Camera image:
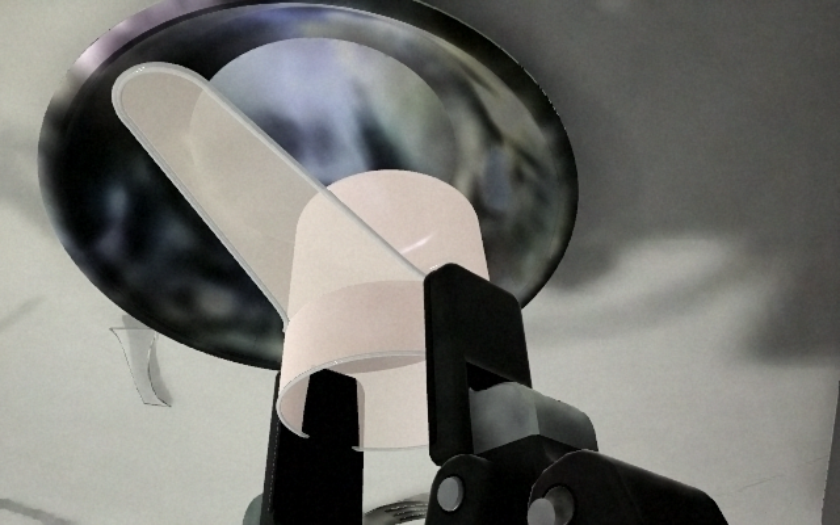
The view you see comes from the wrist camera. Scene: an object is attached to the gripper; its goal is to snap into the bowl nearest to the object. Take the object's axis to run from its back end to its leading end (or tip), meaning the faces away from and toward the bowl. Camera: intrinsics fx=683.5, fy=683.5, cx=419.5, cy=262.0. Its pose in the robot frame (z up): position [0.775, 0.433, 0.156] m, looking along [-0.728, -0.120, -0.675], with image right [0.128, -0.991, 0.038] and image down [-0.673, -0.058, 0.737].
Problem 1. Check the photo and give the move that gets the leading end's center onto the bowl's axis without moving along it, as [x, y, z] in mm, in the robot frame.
[-7.5, 17.1, 0.0]

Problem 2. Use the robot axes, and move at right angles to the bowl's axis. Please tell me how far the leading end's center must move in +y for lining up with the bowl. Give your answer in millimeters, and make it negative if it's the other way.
17.1

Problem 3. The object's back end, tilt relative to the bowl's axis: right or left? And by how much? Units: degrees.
2° right

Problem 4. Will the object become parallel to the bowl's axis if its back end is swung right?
no

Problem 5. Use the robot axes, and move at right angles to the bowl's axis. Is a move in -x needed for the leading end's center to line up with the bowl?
yes

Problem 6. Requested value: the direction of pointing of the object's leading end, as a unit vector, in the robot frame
[0.11, 0.04, -0.99]

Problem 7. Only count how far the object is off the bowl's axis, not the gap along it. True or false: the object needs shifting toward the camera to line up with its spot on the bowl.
False

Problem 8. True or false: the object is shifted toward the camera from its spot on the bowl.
True

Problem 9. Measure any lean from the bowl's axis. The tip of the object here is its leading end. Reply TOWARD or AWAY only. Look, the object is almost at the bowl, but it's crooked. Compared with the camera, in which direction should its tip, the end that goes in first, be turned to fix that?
AWAY

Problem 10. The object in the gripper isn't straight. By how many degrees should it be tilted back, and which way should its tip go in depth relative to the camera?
7°, tip away from the camera
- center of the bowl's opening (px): [318, 230]
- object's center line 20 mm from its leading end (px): [390, 294]
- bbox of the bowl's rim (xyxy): [62, 4, 557, 364]
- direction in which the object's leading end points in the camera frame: [-0.06, -0.81, 0.58]
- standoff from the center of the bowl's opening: 4.5 mm
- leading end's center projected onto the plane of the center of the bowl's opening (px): [388, 213]
